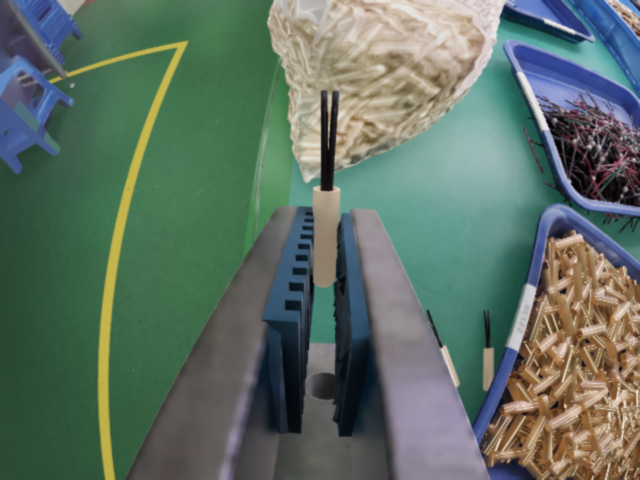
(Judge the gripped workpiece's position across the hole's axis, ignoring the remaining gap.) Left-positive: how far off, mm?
2.3 mm
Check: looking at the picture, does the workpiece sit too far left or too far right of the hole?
Too far left
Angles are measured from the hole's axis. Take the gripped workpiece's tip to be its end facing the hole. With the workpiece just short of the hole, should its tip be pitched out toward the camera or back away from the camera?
Out toward the camera
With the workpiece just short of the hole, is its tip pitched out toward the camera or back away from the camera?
Back away from the camera
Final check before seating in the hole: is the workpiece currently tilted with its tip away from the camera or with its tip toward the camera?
It is tilted with its tip 6° away from the camera.
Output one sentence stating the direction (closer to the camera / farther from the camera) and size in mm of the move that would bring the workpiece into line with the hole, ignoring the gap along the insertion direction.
Move it 2.2 mm closer to the camera.
